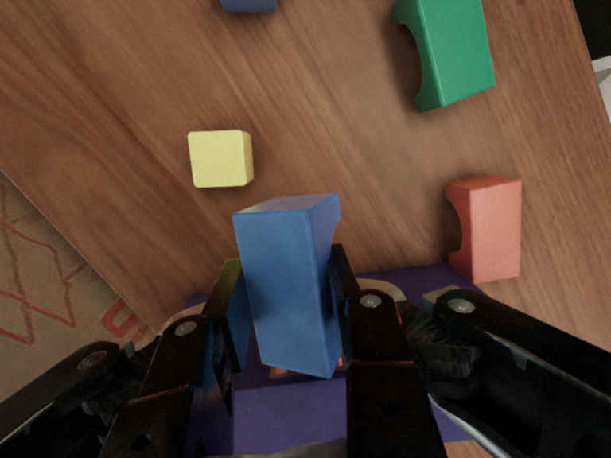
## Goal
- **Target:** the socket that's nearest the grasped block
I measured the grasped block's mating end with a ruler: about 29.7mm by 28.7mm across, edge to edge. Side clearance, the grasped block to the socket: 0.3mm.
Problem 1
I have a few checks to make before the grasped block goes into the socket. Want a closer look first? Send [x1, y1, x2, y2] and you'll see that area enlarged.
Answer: [190, 88, 560, 458]
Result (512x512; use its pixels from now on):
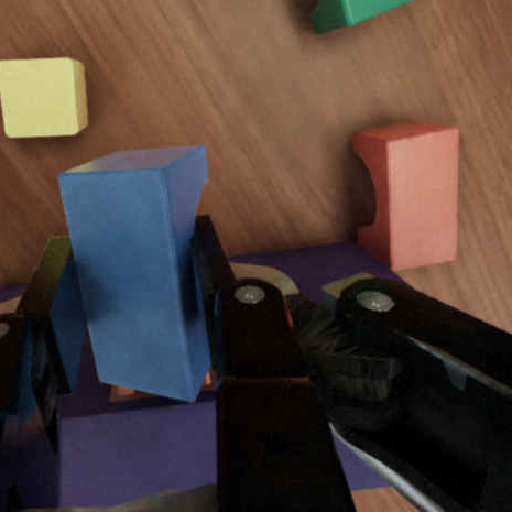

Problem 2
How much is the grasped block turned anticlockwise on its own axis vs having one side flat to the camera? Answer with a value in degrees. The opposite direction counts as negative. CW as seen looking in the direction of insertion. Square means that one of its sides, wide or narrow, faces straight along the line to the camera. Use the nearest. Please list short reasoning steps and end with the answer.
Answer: Across its leading end, its midline runs from [123, 349] to [211, 365]
Square to the camera, that would run from [117, 365] to [212, 349]
So it's rolled about 29° clockwise
Final answer: -29

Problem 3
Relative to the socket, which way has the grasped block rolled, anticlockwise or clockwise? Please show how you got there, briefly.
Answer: Across its leading end, its midline runs from [123, 349] to [211, 365]
Matched to the socket, that would run from [117, 363] to [213, 351]
So it's rolled about 25° clockwise
Final answer: Clockwise

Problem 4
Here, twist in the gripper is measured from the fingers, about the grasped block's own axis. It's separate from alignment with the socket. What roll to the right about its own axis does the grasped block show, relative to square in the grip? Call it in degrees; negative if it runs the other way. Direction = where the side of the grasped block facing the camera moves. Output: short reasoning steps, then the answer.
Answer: Across its leading end, its midline runs from [123, 349] to [211, 365]
Square in the fingers, that would run from [117, 364] to [213, 350]
So it's rolled about 26° to the left
Final answer: -26

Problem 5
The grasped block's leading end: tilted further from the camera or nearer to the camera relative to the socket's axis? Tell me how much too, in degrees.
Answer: 2° nearer

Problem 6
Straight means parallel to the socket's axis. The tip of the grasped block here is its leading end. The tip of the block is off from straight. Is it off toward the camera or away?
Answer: toward

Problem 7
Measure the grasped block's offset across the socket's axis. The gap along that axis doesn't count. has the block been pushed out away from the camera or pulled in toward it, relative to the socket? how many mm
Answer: pulled in toward the camera, 16.0 mm

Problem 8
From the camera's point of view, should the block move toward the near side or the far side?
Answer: Toward the far side.

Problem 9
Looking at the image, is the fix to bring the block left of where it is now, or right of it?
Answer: The fix is to bring it left.

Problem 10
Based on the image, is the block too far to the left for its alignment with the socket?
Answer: No
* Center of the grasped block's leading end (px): [165, 357]
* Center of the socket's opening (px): [162, 356]
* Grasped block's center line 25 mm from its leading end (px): [153, 281]
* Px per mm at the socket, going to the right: 2.9
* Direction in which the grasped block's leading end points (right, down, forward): [0.13, 0.96, 0.25]
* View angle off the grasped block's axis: 53°
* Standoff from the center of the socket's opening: 12.5 mm
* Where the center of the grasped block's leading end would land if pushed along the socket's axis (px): [170, 391]
